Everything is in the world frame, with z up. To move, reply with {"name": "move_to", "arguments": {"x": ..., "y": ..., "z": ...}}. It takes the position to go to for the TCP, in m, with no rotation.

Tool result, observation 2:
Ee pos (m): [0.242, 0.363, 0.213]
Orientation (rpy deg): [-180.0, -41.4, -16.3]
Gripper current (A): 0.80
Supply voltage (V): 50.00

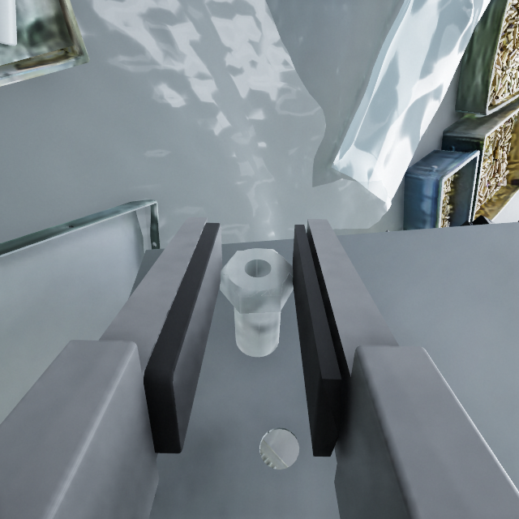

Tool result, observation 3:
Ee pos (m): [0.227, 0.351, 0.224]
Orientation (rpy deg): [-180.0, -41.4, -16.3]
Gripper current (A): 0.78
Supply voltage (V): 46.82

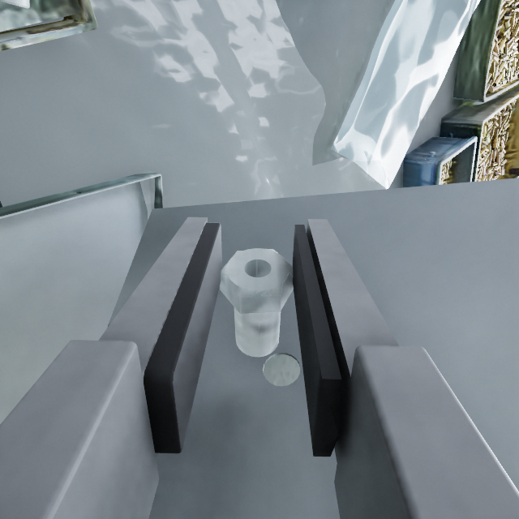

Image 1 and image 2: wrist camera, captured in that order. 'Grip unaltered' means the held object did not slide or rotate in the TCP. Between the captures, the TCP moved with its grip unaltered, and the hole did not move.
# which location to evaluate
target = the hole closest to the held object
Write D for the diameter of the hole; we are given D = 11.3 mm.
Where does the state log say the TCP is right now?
[0.227, 0.351, 0.224]
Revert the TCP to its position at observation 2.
{"name": "move_to", "arguments": {"x": 0.242, "y": 0.363, "z": 0.213}}
